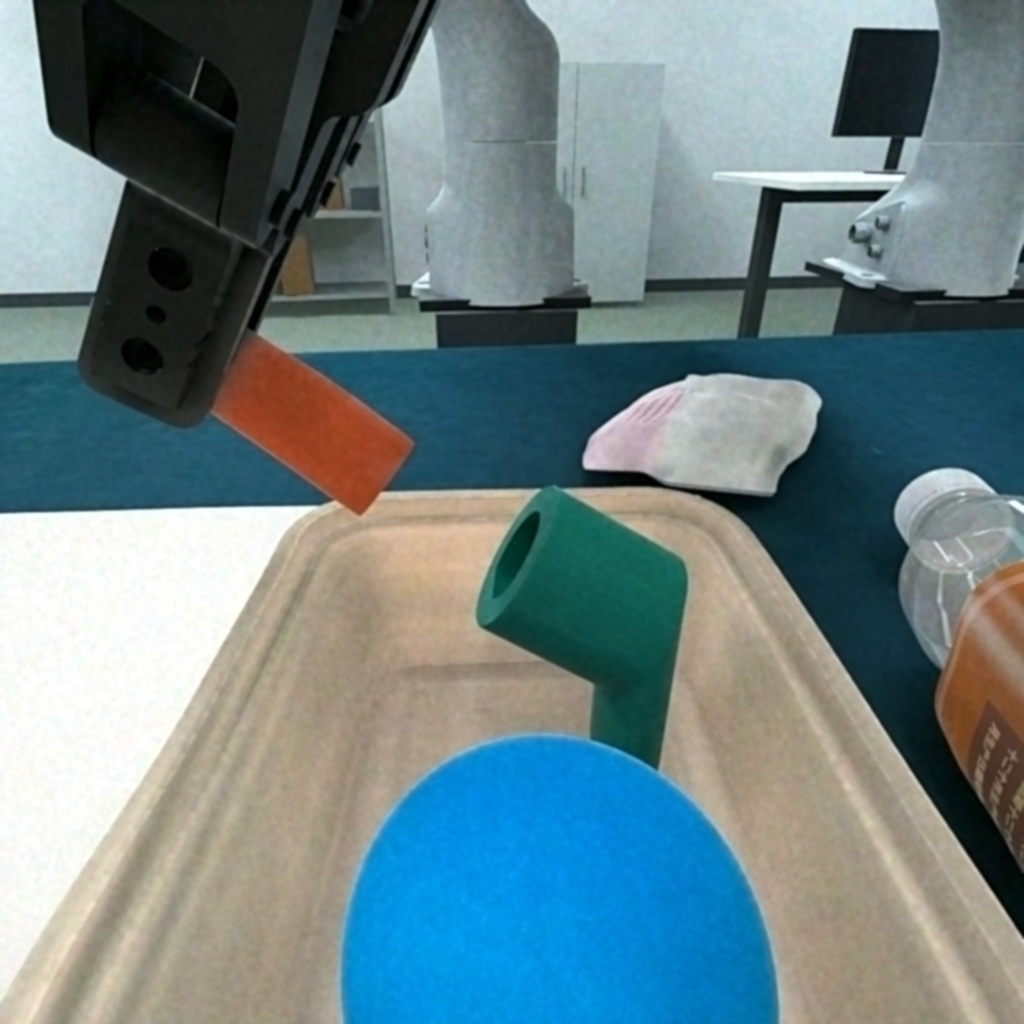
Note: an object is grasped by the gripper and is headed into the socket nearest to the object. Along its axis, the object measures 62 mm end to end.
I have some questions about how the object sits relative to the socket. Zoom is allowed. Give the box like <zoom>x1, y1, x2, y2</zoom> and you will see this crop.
<zoom>30, 220, 590, 780</zoom>
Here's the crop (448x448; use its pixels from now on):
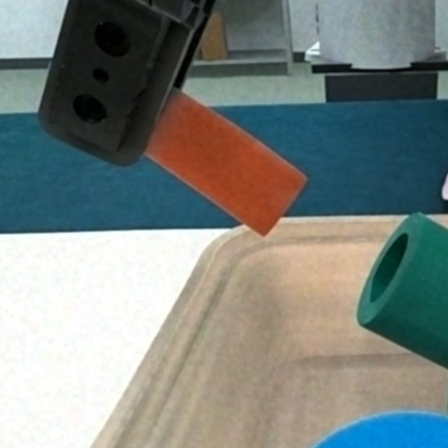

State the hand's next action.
Tilt the object's tail end 7 deg down in the image, pivoting on its leading end. Move the object 1 mm down in the image and 1 mm towards the camera. Then slide it straight in.
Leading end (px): (286, 208)
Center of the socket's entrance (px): (387, 267)
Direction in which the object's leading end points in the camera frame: [0.80, 0.56, 0.22]
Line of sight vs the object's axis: 88 deg
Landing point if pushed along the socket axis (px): (389, 262)
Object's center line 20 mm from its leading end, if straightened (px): (215, 170)
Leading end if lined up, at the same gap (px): (284, 212)
